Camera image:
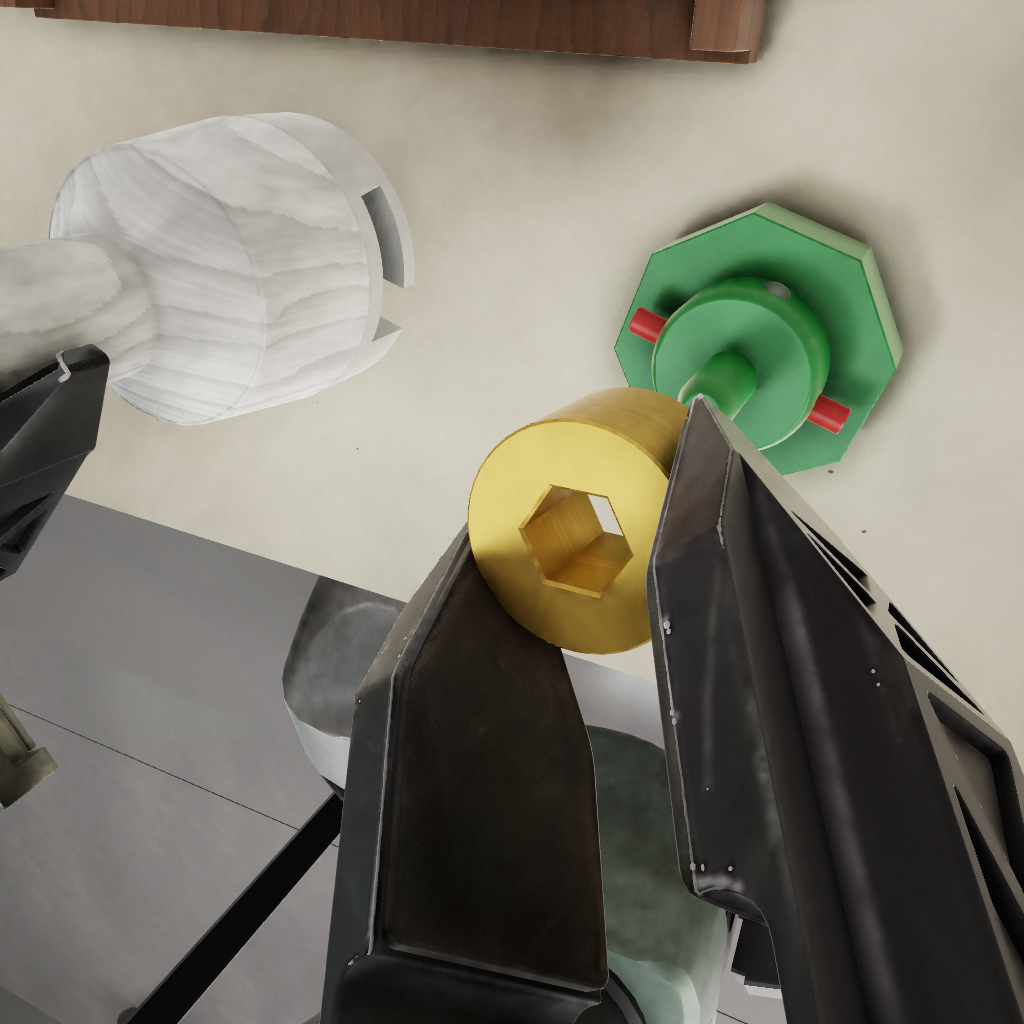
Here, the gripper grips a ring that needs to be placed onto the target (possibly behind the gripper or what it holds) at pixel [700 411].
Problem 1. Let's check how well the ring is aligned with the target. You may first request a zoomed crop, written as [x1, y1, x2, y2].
[450, 290, 760, 600]
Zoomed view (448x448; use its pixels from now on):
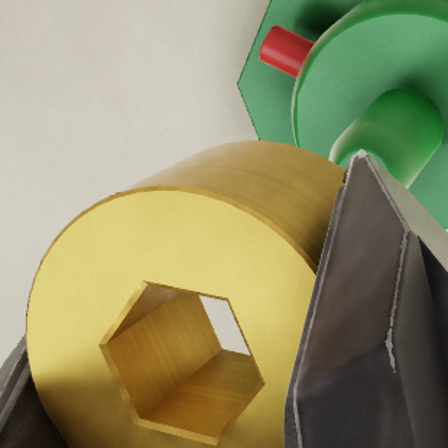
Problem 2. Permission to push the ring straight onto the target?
No. Swing the ring's rear end 7° toward the bottom of the picture, pivoting on its leading end. Then guide it straight on.
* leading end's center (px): (263, 295)
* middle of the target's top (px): (362, 176)
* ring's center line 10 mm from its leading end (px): (216, 333)
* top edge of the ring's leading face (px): (280, 141)
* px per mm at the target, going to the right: 9.6
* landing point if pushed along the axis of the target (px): (373, 165)
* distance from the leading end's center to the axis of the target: 2 mm
